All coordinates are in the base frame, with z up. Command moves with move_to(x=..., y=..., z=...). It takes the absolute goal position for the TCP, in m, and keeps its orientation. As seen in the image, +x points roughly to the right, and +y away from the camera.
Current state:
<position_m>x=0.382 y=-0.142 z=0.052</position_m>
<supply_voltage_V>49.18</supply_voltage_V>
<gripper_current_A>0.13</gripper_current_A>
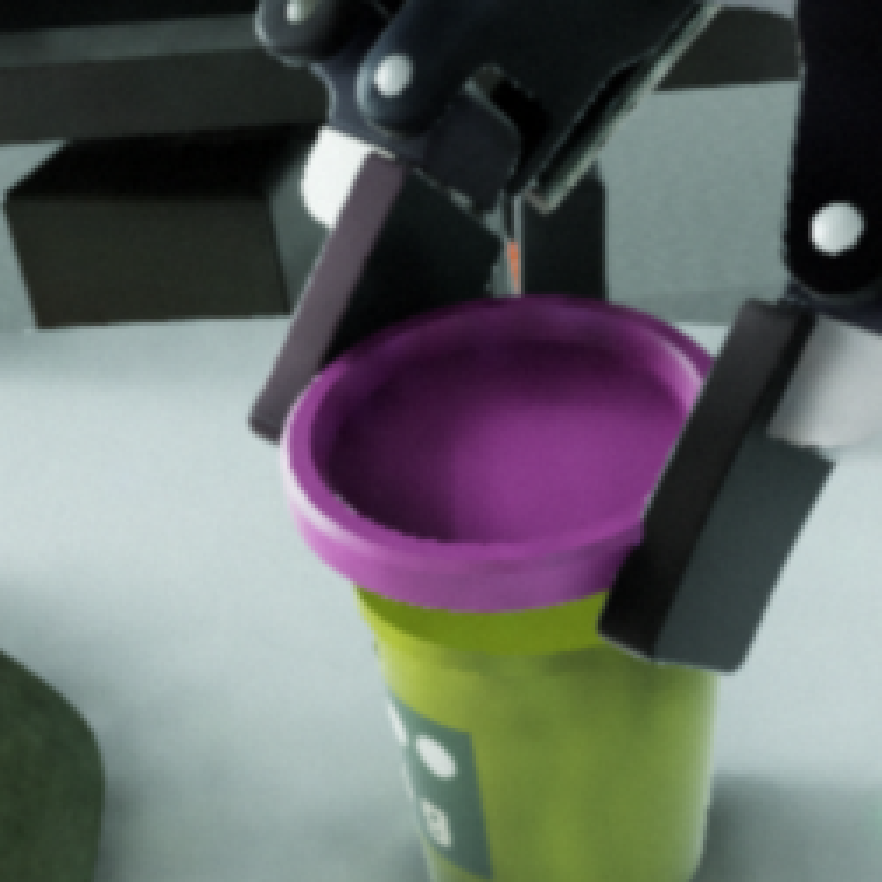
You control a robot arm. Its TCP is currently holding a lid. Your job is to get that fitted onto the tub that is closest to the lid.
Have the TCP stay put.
move_to(x=0.382, y=-0.142, z=0.052)

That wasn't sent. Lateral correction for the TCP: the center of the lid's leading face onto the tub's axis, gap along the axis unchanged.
move_to(x=0.385, y=-0.137, z=0.052)
